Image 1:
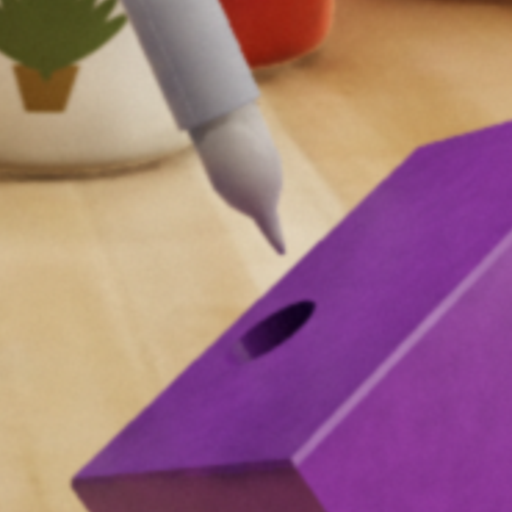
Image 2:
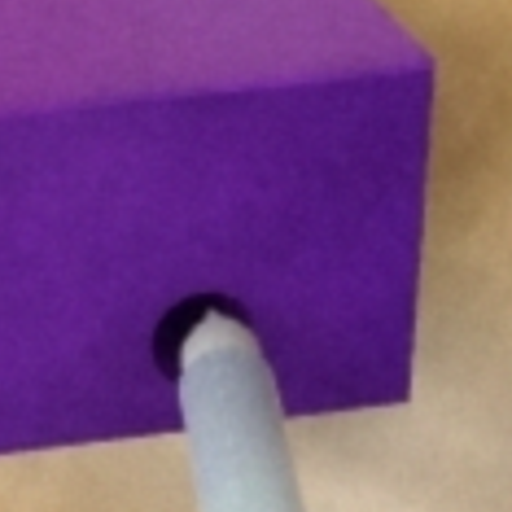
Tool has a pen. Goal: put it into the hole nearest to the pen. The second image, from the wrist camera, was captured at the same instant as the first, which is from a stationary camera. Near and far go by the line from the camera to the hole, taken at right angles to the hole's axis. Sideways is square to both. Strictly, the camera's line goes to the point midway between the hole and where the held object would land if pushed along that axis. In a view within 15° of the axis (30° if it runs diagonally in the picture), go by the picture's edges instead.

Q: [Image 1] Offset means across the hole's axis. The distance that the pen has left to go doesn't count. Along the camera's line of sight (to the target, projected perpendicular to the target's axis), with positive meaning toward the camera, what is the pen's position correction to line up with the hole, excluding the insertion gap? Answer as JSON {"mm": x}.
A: {"mm": -4.9}
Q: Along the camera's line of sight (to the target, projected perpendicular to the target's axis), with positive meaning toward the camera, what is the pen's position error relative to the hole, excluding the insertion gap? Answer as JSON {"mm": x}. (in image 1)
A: {"mm": 4.9}
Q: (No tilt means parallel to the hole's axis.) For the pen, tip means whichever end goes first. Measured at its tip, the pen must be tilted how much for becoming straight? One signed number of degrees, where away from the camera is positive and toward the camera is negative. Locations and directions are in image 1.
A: +6°
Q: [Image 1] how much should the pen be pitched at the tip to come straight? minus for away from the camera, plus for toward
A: -6°
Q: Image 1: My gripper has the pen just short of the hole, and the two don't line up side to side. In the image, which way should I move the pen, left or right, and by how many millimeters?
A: Left, 5.0 mm
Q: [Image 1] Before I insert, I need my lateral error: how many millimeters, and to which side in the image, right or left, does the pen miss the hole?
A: 5.0 mm, right
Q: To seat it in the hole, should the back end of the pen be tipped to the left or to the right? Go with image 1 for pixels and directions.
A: left
